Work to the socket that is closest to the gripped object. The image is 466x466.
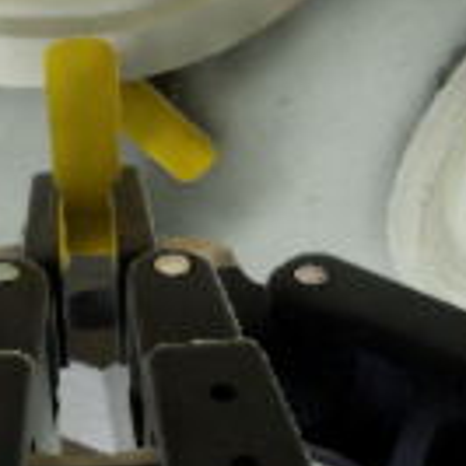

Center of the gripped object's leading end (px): (91, 246)
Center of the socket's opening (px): (97, 308)
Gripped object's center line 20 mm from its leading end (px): (86, 168)
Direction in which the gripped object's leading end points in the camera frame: [0.03, 0.81, 0.58]
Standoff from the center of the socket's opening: 1.21 cm
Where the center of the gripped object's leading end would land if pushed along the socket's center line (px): (97, 285)
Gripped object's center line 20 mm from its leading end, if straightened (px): (79, 168)
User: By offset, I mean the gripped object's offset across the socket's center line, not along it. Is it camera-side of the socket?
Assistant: No.
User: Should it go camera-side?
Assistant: Yes.
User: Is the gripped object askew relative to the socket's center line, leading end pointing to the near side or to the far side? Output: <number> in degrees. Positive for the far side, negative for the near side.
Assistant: 1
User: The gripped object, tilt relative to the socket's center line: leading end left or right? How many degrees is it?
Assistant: 4° left
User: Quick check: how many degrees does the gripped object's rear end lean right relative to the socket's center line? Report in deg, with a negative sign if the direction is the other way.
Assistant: 4
